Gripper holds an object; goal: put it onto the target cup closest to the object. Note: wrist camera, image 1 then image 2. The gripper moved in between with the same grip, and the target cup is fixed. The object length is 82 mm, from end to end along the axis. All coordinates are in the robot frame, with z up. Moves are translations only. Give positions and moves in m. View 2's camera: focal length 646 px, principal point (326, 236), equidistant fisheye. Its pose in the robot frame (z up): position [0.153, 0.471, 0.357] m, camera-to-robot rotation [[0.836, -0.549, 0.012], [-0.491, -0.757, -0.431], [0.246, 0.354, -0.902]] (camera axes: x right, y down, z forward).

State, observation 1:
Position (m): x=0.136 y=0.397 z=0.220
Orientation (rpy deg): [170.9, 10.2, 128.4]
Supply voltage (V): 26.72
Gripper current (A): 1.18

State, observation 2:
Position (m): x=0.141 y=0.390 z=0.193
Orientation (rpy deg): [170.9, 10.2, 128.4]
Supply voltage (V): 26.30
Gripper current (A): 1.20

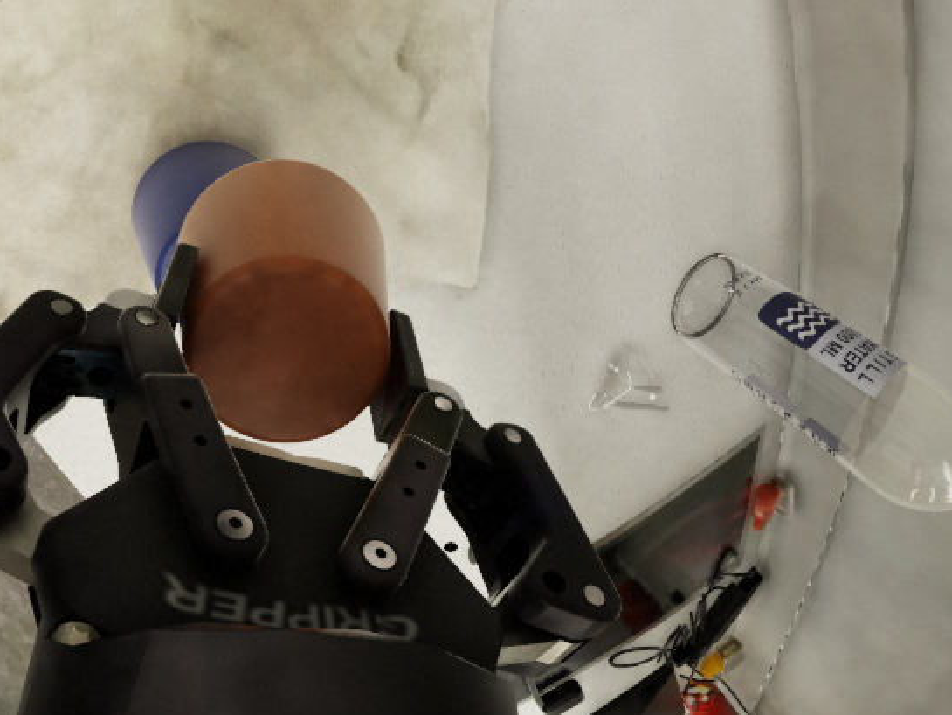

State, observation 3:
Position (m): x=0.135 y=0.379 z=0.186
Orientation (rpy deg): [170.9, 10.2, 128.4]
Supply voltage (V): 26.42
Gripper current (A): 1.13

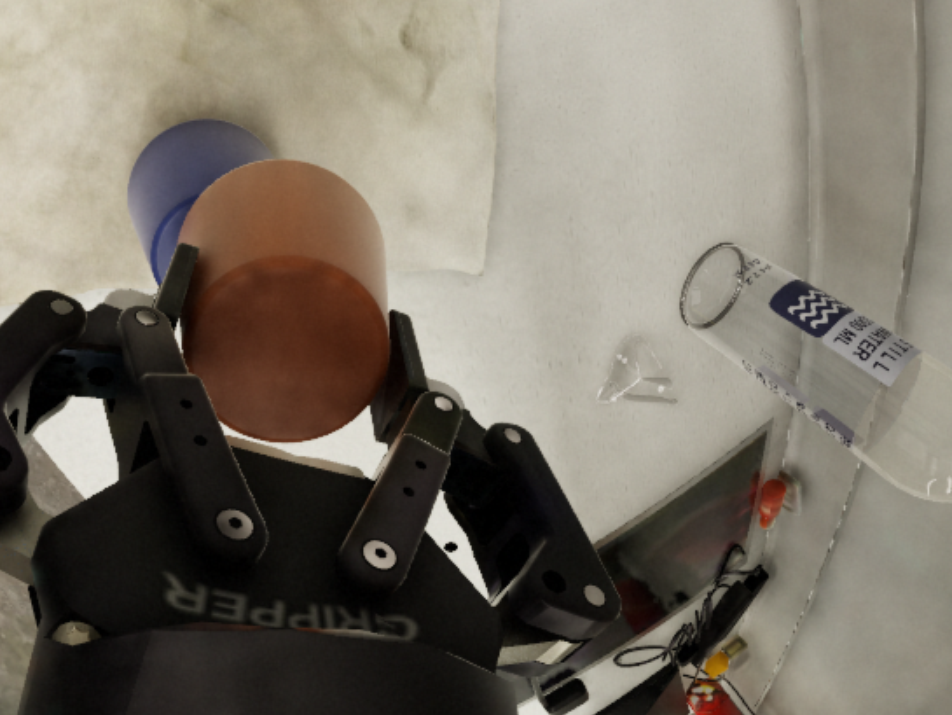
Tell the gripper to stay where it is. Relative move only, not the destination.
x=0.000 y=0.000 z=0.000

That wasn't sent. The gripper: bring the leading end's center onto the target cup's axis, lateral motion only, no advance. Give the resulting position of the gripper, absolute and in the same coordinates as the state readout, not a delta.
x=0.116 y=0.390 z=0.186

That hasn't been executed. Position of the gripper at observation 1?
x=0.136 y=0.397 z=0.220

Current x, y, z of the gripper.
x=0.135 y=0.379 z=0.186
